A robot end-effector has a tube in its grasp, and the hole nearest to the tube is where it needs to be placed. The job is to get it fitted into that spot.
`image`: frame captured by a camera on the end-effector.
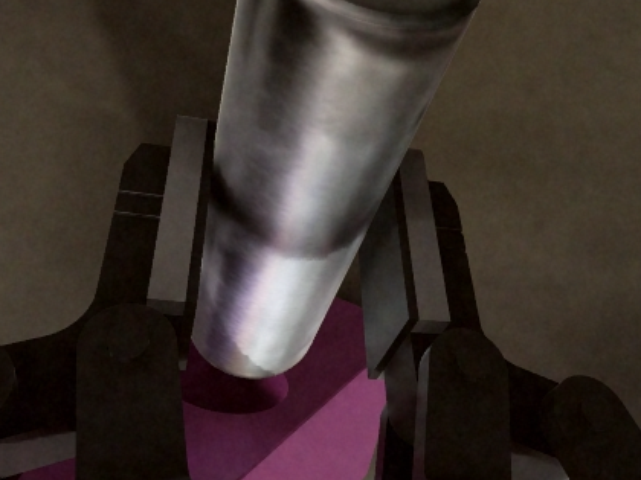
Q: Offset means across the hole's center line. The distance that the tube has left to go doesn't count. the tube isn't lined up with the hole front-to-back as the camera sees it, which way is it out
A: forward, toward the camera

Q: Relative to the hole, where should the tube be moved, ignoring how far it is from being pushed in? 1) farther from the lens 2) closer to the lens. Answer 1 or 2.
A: 1

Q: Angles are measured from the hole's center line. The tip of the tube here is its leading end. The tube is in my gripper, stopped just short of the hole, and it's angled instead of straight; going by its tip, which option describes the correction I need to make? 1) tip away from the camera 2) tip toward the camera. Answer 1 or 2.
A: 2

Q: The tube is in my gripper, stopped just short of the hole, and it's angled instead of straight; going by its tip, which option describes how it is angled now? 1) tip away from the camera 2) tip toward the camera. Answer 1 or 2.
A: 1

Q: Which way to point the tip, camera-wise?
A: Toward the camera.

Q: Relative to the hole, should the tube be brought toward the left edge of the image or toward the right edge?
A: It should be brought toward the left edge.

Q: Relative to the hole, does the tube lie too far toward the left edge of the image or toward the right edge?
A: It lies too far toward the right edge.
